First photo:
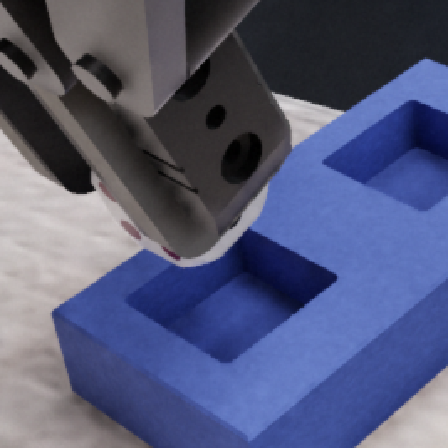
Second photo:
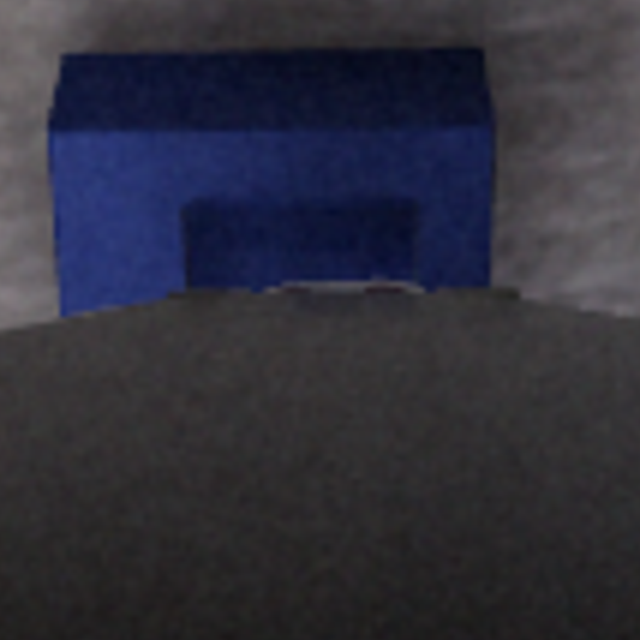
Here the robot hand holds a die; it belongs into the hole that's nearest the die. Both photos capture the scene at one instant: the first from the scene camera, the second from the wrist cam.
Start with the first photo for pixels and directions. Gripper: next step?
Swing the die's back end 12 deg right and 9 deg to the far side, pivoting on its leading end. Shift the die 2.2 mm right and 2.6 mm to the near side. Then slide it straight in.
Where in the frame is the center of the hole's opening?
(231, 288)
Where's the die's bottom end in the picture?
(201, 217)
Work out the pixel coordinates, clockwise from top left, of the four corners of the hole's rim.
(120, 300), (235, 220), (341, 277), (226, 366)
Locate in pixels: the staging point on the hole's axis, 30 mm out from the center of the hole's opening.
(197, 111)
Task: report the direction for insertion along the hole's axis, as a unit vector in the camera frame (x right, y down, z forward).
[0.08, 0.85, 0.53]
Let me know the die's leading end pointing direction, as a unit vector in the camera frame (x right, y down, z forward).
[0.24, 0.71, 0.66]
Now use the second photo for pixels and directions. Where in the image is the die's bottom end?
(341, 366)
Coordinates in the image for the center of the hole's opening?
(302, 300)
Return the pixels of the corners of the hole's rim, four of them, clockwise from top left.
(180, 199), (421, 195), (419, 397), (188, 400)
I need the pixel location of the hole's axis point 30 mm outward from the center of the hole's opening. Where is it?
(303, 504)
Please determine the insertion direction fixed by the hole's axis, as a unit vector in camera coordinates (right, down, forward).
[-0.01, -0.40, 0.92]
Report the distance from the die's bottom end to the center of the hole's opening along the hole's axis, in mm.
11.2 mm
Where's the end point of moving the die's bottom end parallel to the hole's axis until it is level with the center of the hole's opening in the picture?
(339, 297)
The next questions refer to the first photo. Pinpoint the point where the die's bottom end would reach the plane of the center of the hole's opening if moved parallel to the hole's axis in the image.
(213, 280)
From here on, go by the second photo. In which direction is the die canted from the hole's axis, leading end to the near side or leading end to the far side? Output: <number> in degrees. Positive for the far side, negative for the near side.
14
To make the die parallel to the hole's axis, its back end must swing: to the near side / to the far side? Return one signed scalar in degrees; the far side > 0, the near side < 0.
14
